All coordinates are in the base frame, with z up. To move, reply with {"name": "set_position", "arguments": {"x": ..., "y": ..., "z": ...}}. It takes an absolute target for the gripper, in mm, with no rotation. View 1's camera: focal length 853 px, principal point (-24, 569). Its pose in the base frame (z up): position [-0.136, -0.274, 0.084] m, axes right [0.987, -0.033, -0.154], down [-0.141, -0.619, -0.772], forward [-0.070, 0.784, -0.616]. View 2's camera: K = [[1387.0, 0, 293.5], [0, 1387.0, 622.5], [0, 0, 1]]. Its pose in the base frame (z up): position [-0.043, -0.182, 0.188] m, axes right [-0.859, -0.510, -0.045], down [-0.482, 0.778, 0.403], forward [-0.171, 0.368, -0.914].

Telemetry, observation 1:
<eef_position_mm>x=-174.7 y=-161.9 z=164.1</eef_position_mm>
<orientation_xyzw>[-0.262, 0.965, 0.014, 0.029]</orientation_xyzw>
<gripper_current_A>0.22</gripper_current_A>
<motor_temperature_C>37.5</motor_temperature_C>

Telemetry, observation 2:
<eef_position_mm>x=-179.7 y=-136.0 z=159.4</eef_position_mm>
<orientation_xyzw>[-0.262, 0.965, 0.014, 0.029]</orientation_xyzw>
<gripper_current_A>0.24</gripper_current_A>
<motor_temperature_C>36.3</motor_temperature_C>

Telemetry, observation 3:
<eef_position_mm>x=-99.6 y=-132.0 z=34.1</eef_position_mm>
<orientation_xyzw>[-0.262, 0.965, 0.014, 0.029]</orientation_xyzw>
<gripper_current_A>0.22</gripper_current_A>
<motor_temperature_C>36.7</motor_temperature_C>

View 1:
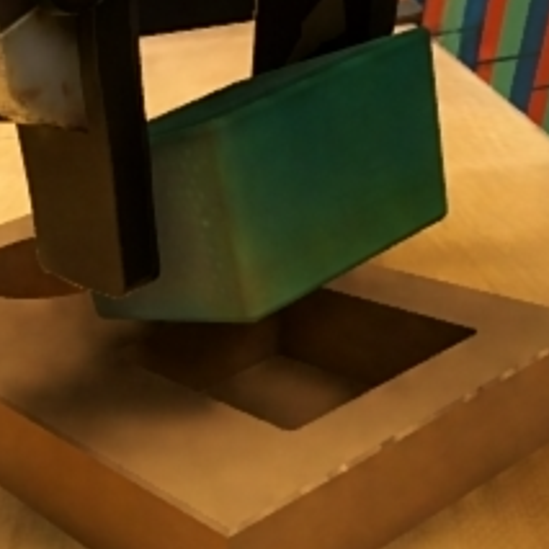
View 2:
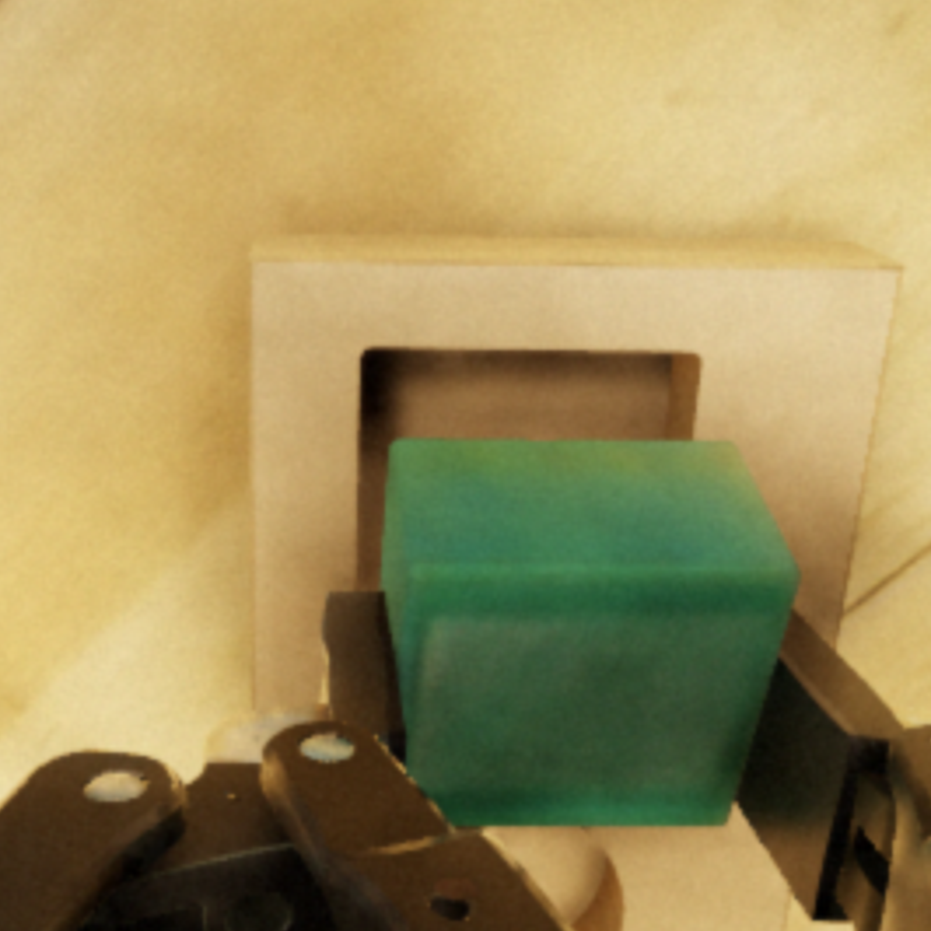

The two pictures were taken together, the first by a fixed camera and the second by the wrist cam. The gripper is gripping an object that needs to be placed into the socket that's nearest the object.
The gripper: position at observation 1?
x=-174.7 y=-161.9 z=164.1
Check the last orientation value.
[-0.262, 0.965, 0.014, 0.029]
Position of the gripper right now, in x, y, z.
x=-99.6 y=-132.0 z=34.1
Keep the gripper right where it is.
{"name": "set_position", "arguments": {"x": -99.6, "y": -132.0, "z": 34.1}}
